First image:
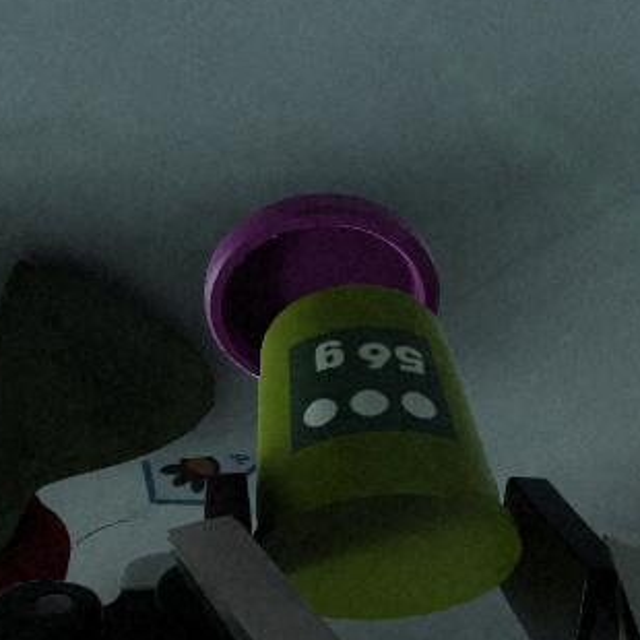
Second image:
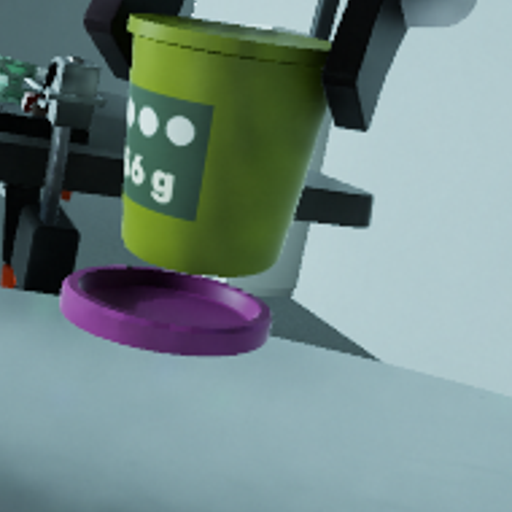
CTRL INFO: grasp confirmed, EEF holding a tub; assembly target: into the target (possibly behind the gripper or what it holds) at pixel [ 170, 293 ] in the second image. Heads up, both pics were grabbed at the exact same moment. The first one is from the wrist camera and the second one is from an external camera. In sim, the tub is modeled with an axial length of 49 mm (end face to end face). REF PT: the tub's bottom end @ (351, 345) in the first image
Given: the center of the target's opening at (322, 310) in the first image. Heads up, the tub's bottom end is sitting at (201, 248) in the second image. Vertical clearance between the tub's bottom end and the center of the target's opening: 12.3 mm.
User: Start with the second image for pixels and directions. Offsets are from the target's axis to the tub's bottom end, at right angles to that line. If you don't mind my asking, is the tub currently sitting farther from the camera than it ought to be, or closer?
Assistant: closer
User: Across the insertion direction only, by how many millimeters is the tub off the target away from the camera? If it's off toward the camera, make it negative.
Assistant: -1.2 mm
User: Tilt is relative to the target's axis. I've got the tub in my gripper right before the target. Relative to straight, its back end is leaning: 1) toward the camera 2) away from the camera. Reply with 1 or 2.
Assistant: 1
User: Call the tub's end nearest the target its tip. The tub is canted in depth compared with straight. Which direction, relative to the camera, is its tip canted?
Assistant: Away from the camera
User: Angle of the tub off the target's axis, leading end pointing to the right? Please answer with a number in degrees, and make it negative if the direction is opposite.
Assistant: 2
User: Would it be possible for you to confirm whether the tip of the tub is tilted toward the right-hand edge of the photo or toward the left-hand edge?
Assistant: It is tilted toward the right-hand edge.
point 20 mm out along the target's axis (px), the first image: (327, 375)
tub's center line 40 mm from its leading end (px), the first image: (368, 517)
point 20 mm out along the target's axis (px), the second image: (184, 211)
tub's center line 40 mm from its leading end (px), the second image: (225, 74)
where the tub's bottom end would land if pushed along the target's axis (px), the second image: (192, 298)
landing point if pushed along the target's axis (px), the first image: (347, 306)
